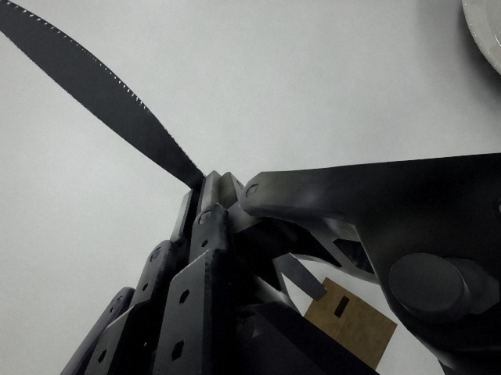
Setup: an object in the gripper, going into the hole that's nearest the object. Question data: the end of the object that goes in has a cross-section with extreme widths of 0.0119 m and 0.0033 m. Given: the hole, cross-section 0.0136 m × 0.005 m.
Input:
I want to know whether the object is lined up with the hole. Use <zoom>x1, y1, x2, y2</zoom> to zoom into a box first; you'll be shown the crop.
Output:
<zoom>260, 240, 360, 340</zoom>
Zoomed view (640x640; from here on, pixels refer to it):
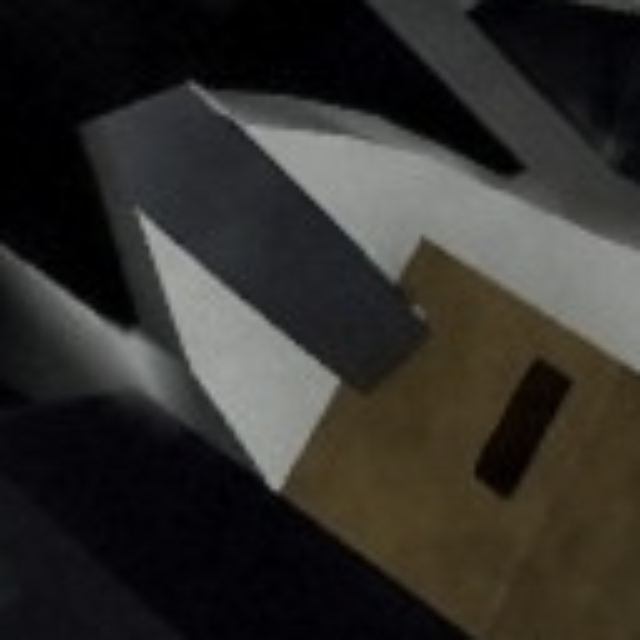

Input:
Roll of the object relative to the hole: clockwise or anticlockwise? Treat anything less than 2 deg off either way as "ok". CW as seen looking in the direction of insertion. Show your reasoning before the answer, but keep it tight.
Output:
Across its leading end, its midline runs from (357, 389) to (429, 321)
Matched to the hole, that would run from (364, 397) to (421, 314)
So it's rolled about 14° clockwise
Answer: clockwise

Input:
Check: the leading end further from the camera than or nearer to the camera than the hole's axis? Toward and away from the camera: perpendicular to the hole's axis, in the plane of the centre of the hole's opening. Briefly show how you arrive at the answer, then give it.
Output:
Leading end at (393, 355), hole at (522, 427)
Gap along the axis ≈ 12.0 mm
Pushed straight in, it lands at (460, 397)
Its miss has a component of 69.6 px further from the camera
Scale that way ≈ 9.13 px/mm
Offset = 69.6 / 9.13 = 7.6 mm
Answer: further

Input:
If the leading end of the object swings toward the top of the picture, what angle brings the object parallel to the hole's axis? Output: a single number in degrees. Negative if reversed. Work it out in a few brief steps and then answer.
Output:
Leading end at (393, 355)
30 mm back along its center line: (220, 197)
If it were straight, that would be at (205, 238)
The difference has a component of 42.6 px toward the top of the picture
At about 10.88 px/mm, that's 42.6 / 10.88 = 3.9 mm
Its tail end leans asin(3.9 / 30) = 7° that way, so its leading end points toward the bottom of the picture
Answer: 7
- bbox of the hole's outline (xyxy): [470, 354, 574, 504]
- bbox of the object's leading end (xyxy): [349, 311, 437, 400]
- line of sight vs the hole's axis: 34 deg
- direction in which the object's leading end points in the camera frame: [0.66, 0.67, 0.35]
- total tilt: 8 deg
